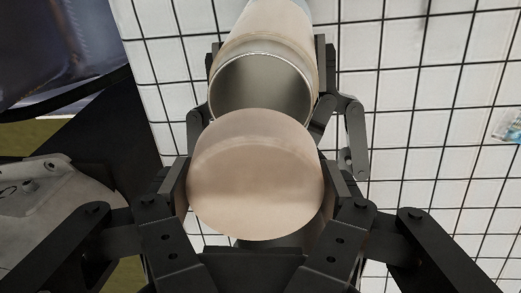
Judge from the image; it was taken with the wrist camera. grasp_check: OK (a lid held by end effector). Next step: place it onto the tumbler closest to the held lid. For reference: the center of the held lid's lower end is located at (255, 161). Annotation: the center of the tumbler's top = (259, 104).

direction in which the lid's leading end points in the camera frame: [0.01, -0.57, 0.82]
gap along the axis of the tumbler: 18.9 mm
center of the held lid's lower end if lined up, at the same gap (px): (255, 122)
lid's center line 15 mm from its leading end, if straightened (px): (252, 180)
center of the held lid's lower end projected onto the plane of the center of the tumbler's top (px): (259, 141)
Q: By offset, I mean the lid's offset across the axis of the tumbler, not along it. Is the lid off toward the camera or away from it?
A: away
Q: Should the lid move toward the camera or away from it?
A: toward
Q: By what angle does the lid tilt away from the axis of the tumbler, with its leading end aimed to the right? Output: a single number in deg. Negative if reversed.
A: -5
